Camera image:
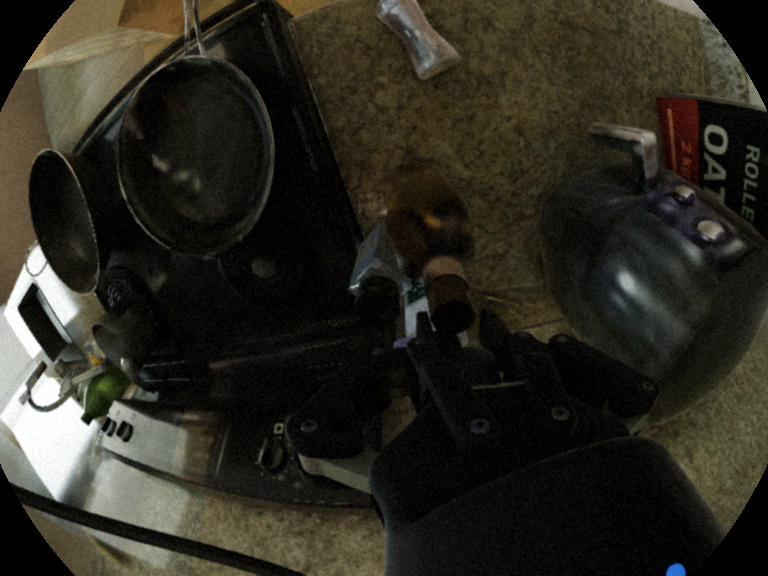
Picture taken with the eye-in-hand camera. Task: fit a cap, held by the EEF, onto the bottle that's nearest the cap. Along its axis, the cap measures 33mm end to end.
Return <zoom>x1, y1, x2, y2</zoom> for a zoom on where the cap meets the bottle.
<zoom>400, 280, 520, 400</zoom>
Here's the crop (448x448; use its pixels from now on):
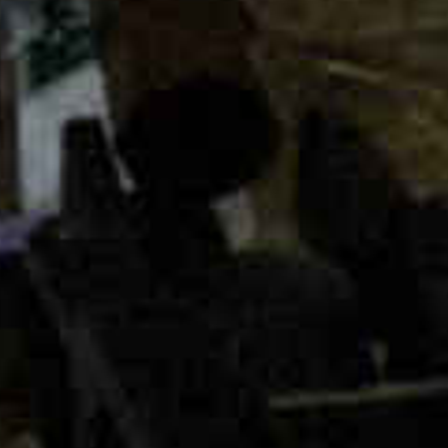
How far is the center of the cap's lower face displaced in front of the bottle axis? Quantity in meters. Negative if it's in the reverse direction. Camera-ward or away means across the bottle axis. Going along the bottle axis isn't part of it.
-0.010
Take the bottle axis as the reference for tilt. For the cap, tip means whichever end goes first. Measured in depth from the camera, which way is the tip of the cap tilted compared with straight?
Toward the camera
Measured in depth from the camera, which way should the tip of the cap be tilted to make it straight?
Away from the camera
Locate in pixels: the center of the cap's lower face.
[242, 317]
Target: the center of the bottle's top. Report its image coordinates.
[200, 143]
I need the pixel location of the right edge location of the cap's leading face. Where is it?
[353, 289]
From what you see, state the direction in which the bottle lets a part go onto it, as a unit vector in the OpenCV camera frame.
[0.04, -0.54, 0.84]
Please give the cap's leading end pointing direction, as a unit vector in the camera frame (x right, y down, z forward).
[0.02, -0.60, 0.80]
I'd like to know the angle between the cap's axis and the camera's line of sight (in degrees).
54°
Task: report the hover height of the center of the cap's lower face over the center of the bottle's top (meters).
0.026 m
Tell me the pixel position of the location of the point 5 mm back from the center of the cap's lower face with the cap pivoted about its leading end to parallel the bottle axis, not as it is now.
[248, 345]
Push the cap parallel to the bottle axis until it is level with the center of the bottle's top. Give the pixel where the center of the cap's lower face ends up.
[214, 193]
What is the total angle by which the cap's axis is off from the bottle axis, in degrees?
4°
